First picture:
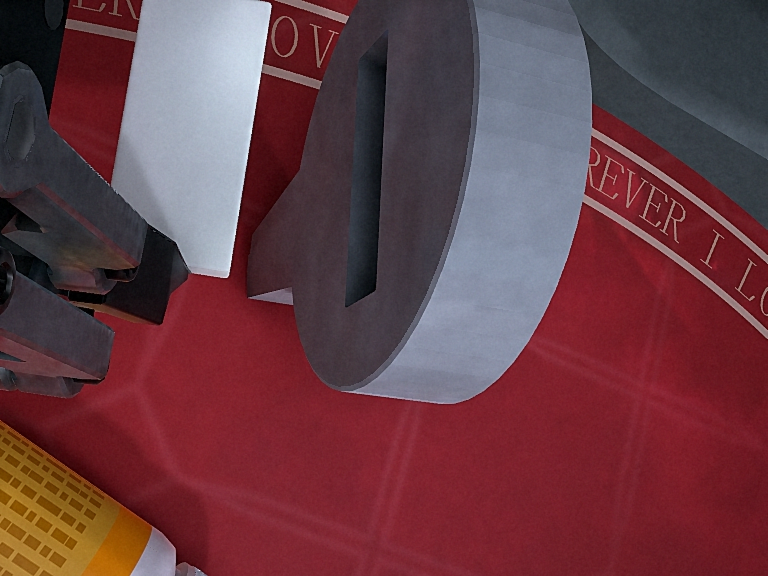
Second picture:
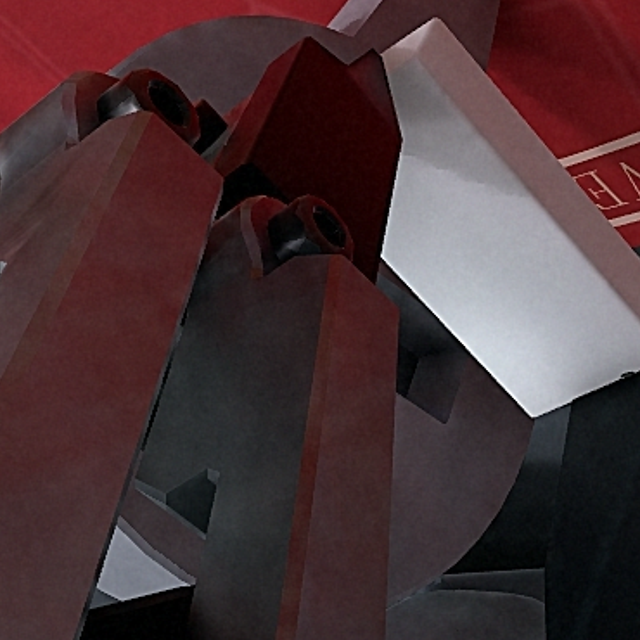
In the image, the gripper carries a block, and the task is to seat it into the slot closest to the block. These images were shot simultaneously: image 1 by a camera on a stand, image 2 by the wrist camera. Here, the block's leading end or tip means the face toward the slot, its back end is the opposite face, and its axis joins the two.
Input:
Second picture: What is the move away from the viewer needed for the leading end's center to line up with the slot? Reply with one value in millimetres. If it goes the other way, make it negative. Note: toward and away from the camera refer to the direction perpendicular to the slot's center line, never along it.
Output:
4.0
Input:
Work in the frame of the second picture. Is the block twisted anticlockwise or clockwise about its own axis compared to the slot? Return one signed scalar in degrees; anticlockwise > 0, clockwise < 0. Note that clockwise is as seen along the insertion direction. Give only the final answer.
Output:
-11
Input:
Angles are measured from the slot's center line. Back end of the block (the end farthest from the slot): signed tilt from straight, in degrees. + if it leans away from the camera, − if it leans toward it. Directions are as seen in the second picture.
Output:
13°
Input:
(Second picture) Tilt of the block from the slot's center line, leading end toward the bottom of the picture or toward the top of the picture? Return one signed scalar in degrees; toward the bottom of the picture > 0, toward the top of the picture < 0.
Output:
6
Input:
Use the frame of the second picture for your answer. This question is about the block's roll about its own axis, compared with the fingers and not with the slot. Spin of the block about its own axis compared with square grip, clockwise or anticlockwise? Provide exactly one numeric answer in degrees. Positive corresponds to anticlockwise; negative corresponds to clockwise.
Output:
0
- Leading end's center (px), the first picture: [250, 142]
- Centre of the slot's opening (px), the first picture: [366, 167]
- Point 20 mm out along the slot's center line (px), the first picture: [269, 146]
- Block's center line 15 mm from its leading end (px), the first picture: [167, 127]
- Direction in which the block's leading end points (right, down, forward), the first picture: [0.98, 0.16, 0.14]
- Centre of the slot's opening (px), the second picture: [330, 291]
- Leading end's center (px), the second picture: [421, 265]
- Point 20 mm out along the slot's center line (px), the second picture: [416, 257]
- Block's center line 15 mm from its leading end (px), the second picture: [511, 216]
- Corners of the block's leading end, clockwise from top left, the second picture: [307, 102], [545, 364], [531, 421], [275, 148]
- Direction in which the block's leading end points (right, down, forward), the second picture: [-0.77, 0.46, 0.44]
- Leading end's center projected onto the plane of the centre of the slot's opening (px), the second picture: [312, 307]
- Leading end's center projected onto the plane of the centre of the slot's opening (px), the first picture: [374, 168]
